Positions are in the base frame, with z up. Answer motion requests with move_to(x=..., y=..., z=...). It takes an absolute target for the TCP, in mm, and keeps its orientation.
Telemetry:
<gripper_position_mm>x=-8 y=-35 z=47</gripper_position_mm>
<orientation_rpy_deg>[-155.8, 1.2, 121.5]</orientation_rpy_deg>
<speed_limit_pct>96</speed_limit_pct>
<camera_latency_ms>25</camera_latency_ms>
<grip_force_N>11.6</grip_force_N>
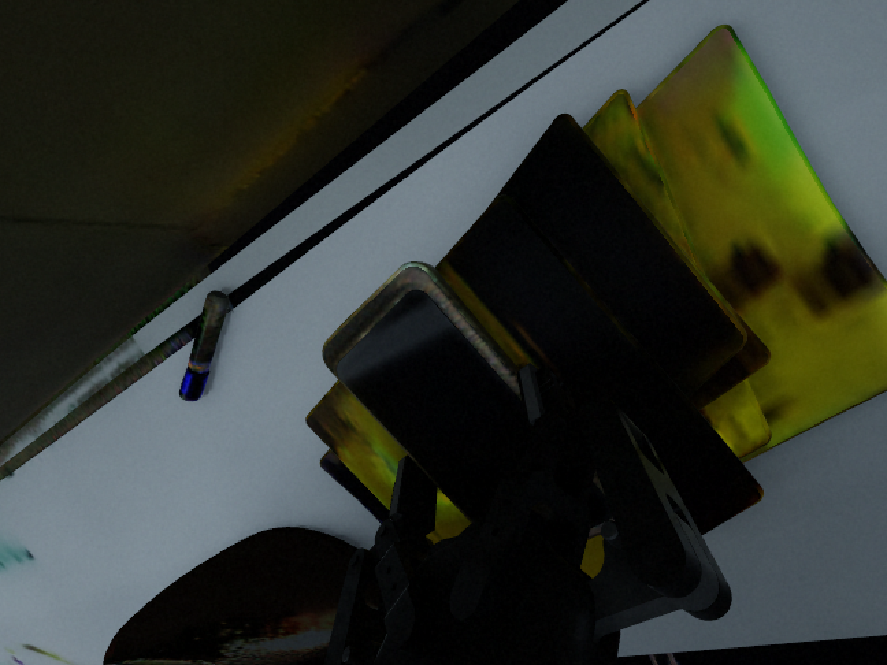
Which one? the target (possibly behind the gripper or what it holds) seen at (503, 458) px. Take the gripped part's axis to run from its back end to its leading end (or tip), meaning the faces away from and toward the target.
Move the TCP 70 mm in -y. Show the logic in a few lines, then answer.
Now at x=-8 y=-35 z=47
Move by x=0 y=-70 z=0
x: -8 + 0 = -8
y: -35 - 70 = -105
z: 47 + 0 = 47
Final answer: move_to(x=-8, y=-105, z=47)
